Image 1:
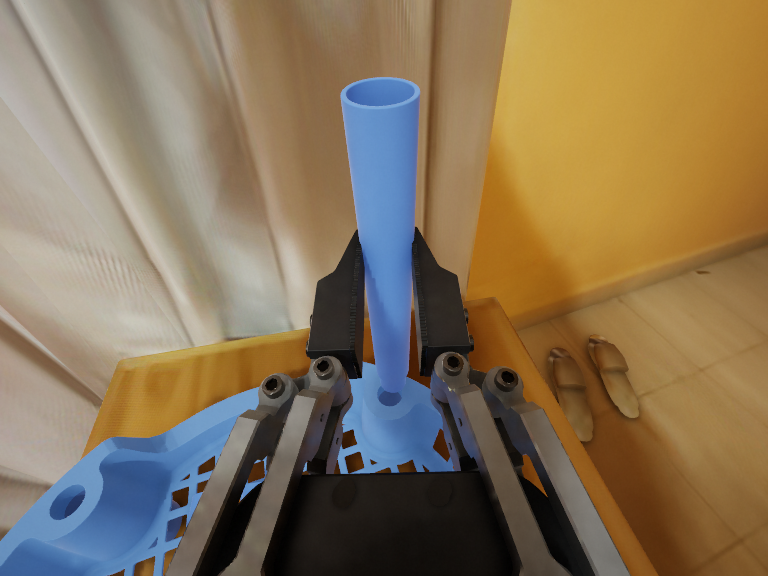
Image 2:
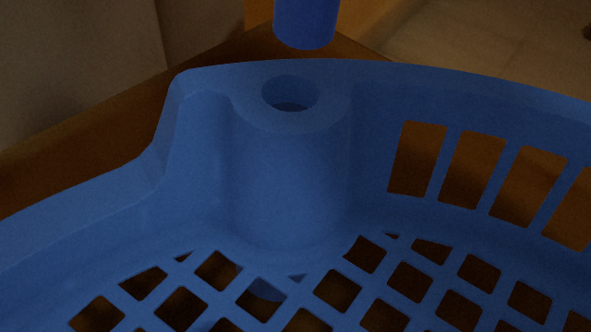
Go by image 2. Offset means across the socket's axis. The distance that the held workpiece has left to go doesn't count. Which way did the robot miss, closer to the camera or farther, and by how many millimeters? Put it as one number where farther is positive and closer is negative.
+1.3 mm

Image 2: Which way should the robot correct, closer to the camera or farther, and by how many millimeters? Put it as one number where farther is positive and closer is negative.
-1.3 mm

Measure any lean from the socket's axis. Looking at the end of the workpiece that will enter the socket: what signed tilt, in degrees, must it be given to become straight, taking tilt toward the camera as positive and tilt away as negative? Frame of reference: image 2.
3°

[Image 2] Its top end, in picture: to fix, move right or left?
left

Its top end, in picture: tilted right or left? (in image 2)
right

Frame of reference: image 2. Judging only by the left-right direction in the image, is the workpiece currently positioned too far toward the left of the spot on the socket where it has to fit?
No
